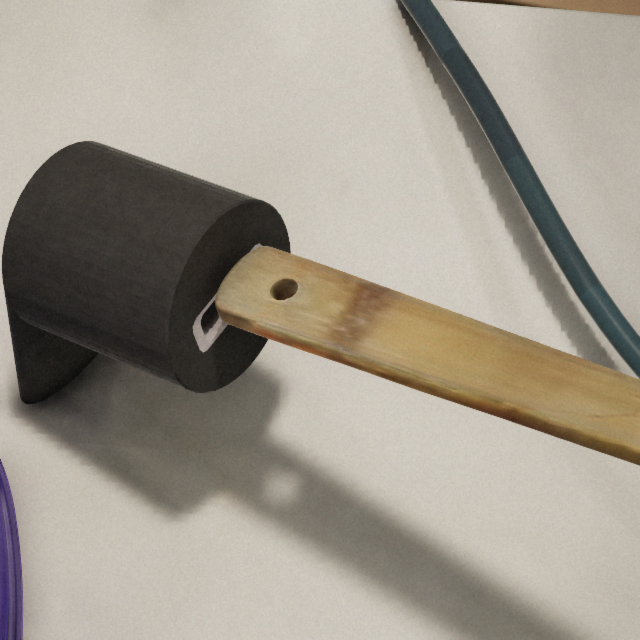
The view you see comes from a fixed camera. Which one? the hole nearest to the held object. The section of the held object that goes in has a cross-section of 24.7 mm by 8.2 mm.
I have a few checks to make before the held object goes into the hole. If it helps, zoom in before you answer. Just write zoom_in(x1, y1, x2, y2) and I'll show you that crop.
zoom_in(140, 140, 510, 510)
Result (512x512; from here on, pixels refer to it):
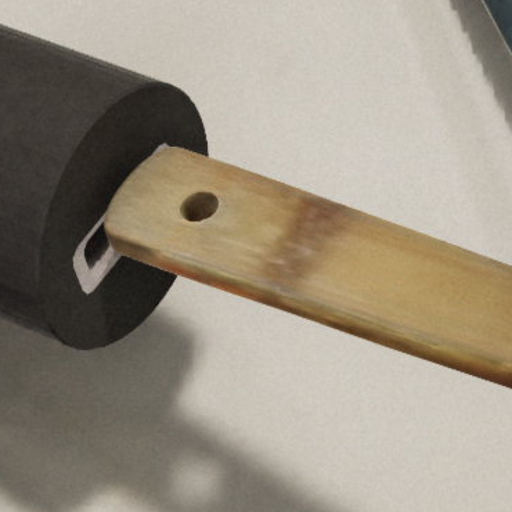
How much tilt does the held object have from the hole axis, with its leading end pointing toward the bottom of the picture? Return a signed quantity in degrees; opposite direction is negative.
0.8
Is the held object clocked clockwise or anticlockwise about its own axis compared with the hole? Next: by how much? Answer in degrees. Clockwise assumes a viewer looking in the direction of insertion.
0.2° anticlockwise
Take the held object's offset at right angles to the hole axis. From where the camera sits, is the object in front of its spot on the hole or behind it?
in front
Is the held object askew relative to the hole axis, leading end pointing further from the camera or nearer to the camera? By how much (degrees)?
0.8° further
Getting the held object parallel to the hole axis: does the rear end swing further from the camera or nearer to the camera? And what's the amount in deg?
0.8° further
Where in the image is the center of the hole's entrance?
(126, 217)
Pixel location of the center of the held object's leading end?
(126, 192)
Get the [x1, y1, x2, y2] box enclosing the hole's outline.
[81, 153, 170, 283]
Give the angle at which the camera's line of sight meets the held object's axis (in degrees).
56.9
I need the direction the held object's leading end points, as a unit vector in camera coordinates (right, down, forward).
[-0.81, -0.29, 0.51]
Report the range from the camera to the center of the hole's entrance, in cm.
64.1 cm
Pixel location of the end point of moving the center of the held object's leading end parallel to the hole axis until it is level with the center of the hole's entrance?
(112, 187)
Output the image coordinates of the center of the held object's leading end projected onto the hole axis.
(139, 223)
